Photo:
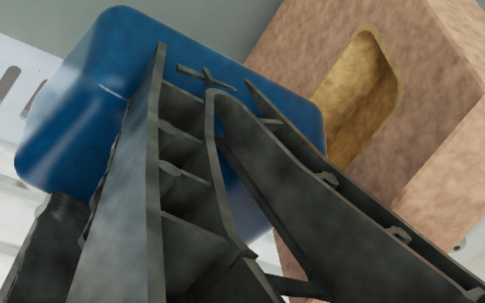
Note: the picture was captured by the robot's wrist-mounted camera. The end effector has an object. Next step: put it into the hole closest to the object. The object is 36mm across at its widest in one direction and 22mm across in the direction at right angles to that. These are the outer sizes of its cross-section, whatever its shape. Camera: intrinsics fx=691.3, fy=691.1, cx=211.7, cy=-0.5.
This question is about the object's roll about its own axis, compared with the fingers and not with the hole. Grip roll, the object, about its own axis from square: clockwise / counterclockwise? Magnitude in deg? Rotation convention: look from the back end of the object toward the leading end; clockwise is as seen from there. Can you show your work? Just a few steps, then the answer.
Across its leading end, its midline runs from (277, 150) to (279, 231)
Square in the fingers, that would run from (272, 155) to (285, 226)
So it's rolled about 11° clockwise
Final answer: 11° clockwise
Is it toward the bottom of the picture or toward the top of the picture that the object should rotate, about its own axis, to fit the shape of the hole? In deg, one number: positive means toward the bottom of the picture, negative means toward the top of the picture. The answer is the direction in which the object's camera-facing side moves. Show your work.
Across its leading end, its midline runs from (277, 150) to (279, 231)
Matched to the hole, that would run from (272, 155) to (285, 226)
So it's rolled about 11° toward the bottom of the picture
Final answer: -11
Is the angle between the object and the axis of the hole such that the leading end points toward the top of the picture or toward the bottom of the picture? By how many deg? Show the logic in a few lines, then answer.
Leading end at (278, 189)
30 mm back along its center line: (150, 130)
If it were straight, that would be at (140, 153)
The difference has a component of 25.4 px toward the top of the picture
At about 5.48 px/mm, that's 25.4 / 5.48 = 4.6 mm
Its back end leans asin(4.6 / 30) = 9° that way, so its leading end points toward the bottom of the picture
Final answer: 9° down
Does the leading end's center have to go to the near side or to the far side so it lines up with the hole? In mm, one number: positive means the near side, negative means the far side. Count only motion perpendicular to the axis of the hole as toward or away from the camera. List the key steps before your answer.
Leading end at (278, 189), hole at (335, 120)
Gap along the axis ≈ 13.2 mm
Pushed straight in, it lands at (333, 203)
Its miss has a component of 17.2 px to the near side
Scale that way ≈ 2.6 px/mm
Offset = 17.2 / 2.6 = 6.6 mm
Final answer: -6.6
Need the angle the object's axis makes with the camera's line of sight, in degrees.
59
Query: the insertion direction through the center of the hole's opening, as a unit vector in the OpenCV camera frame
[0.89, 0.31, 0.34]
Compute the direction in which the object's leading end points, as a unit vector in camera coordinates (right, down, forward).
[0.83, 0.46, 0.32]
